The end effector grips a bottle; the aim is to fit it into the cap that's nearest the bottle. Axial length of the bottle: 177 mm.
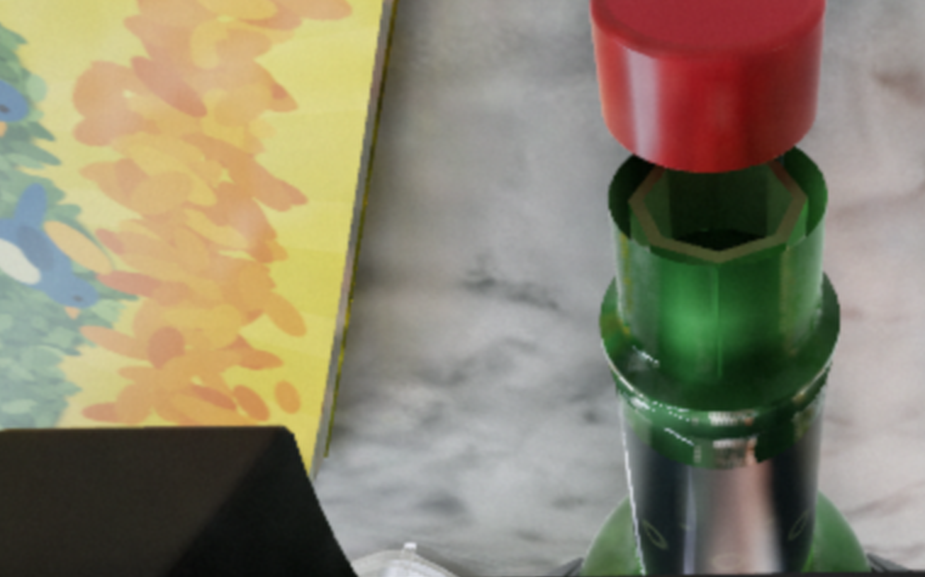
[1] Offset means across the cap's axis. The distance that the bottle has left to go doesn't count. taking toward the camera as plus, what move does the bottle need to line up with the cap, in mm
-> -10 mm
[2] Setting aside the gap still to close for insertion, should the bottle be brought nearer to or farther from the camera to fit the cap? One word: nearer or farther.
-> farther
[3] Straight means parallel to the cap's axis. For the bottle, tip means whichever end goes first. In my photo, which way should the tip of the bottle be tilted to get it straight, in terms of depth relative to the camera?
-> Toward the camera
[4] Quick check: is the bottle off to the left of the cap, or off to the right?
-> It's off to the right.
